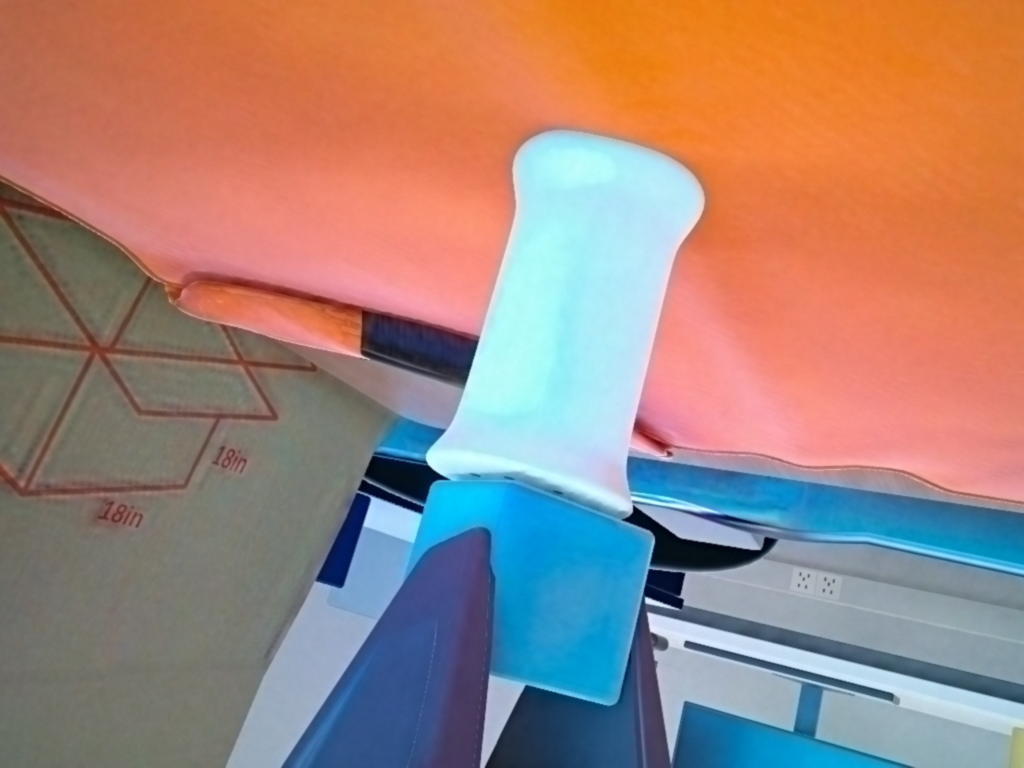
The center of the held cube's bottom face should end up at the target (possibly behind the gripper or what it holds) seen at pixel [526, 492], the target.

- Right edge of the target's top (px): [630, 520]
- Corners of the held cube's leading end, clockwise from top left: [429, 477], [513, 477], [661, 533], [563, 526]
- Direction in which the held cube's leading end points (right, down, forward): [0.26, -0.93, 0.26]
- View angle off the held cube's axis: 82 degrees
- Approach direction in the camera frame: [0.26, -0.93, 0.26]
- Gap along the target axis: 1.1 mm
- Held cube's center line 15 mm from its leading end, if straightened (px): [512, 613]
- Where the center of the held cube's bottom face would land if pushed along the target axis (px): [543, 497]
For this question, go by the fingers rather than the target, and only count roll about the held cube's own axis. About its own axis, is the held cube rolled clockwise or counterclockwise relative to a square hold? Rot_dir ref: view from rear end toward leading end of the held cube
Counterclockwise
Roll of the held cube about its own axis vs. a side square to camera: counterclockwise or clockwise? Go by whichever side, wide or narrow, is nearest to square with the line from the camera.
Clockwise
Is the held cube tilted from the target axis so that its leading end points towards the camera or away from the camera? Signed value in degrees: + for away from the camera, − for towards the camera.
0
